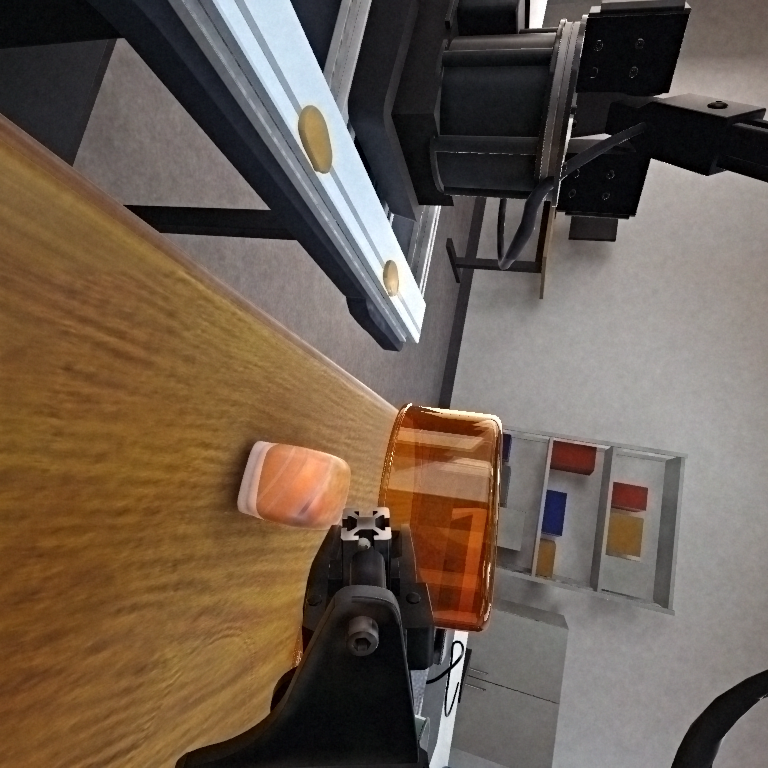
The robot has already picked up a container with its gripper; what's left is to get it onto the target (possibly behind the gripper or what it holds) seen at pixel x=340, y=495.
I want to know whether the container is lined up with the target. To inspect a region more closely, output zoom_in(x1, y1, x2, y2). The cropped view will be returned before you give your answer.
zoom_in(230, 340, 600, 710)
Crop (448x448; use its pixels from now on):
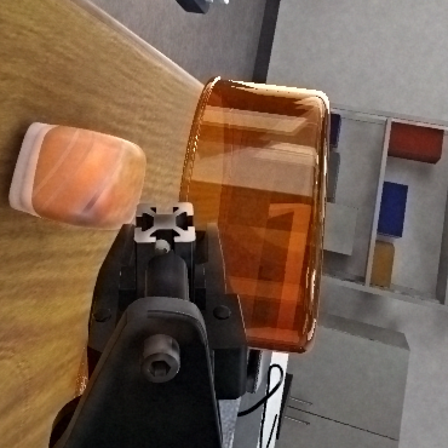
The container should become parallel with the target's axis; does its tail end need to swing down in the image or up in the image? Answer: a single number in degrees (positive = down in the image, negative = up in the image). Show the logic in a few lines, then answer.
Leading end at (203, 202)
30 mm back along its center line: (294, 214)
If it were straight, that would be at (292, 222)
The difference has a component of 8.5 px up in the image
At about 3.19 px/mm, that's 8.5 / 3.19 = 2.7 mm
Its tail end leans asin(2.7 / 30) = 5° that way, so its leading end points down in the image
=> 5
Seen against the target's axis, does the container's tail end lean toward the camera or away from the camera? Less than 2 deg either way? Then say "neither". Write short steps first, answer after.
If it were straight, the container would be seen about 77° from end-on
It's seen about 81° from end-on
Its tail end leans 81 - 77 = 4° away from the camera, so its leading end points toward the camera
=> Away
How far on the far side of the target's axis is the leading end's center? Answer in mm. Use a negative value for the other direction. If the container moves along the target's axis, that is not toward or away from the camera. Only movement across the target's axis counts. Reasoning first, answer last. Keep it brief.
Leading end at (203, 202), target at (133, 187)
Gap along the axis ≈ 22.3 mm
Pushed straight on, it lands at (142, 189)
Its miss has a component of 8.8 px away from the camera
Scale that way ≈ 0.99 px/mm
Offset = 8.8 / 0.99 = 8.9 mm
=> 8.9
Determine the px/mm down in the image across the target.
3.1
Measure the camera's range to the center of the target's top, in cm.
20.5 cm
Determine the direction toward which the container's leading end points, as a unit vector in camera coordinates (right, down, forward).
[-0.98, -0.07, 0.21]
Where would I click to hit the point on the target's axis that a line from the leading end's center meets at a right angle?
(197, 201)
